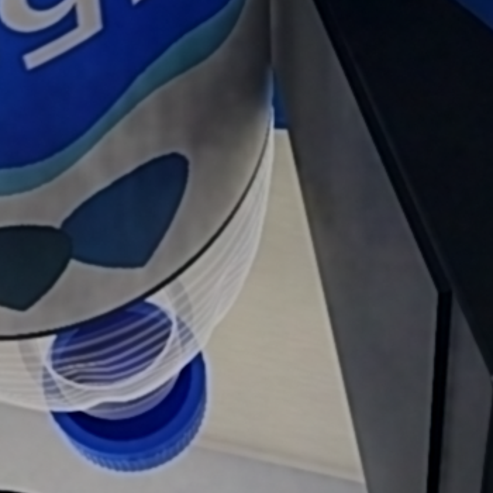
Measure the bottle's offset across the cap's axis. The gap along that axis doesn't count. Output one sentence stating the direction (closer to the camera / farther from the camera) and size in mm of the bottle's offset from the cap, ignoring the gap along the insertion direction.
The bottle is 3 mm farther from the camera.
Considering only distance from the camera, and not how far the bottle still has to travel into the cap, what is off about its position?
It is too far from the camera
